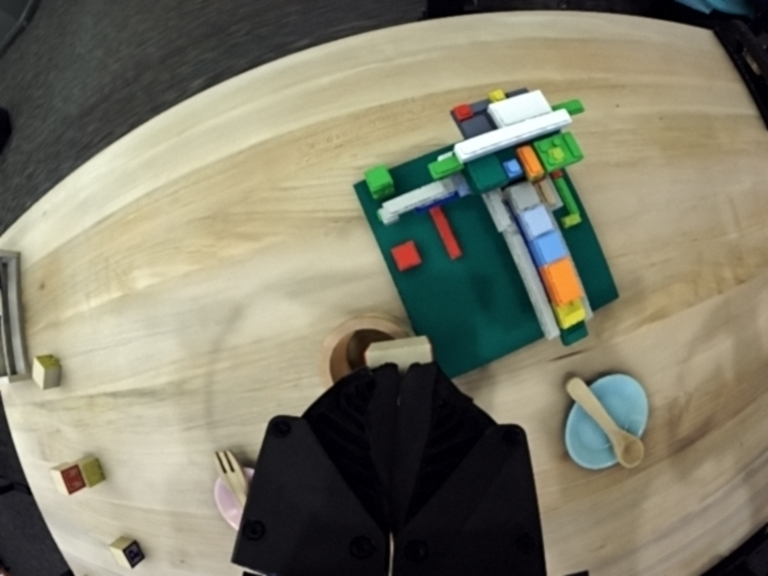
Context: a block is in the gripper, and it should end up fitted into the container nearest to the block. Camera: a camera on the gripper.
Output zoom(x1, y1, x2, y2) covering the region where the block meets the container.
zoom(270, 240, 540, 510)
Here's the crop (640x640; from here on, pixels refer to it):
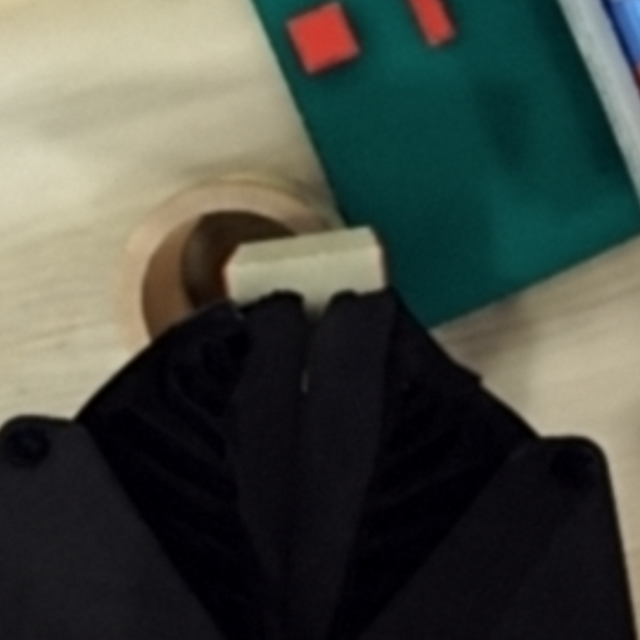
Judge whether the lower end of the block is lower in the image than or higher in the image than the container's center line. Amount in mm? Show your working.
Leading end at [313, 298], container at [232, 303]
Gap along the axis ≈ 8.3 mm
Pushed straight in, it lands at [314, 292]
Its miss has a component of 12.8 px up in the image
Scale that way ≈ 4.17 px/mm
Offset = 12.8 / 4.17 = 3.1 mm
Answer: Higher, 3.1 mm
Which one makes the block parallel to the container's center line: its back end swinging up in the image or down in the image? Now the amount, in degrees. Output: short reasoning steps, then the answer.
Leading end at [313, 298]
20 mm back along its center line: [312, 320]
If it were straight, that would be at [309, 317]
The difference has a component of 2.7 px down in the image
At about 4.87 px/mm, that's 2.7 / 4.87 = 0.6 mm
Its back end leans asin(0.6 / 20) = 2° that way, so its leading end points up in the image
Answer: Up, 2°
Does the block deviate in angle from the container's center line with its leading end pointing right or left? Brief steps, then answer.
Leading end at [313, 298]
20 mm back along its center line: [312, 320]
If it were straight, that would be at [309, 317]
The difference has a component of 3.8 px right
At about 5.03 px/mm, that's 3.8 / 5.03 = 0.8 mm
Its back end leans asin(0.8 / 20) = 2° that way, so its leading end points left
Answer: Left
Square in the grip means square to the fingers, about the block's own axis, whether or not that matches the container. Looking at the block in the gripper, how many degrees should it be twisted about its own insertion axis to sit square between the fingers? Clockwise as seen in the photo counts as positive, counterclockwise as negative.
10°
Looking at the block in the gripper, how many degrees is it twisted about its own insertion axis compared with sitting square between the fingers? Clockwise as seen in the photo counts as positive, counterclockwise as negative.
-10°
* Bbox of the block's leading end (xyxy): [237, 226, 388, 368]
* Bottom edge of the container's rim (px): [233, 393]
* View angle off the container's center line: 14°
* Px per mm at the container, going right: 4.2
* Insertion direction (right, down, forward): [0.09, 0.03, 1.00]
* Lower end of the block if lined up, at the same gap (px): [227, 310]
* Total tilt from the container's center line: 3°
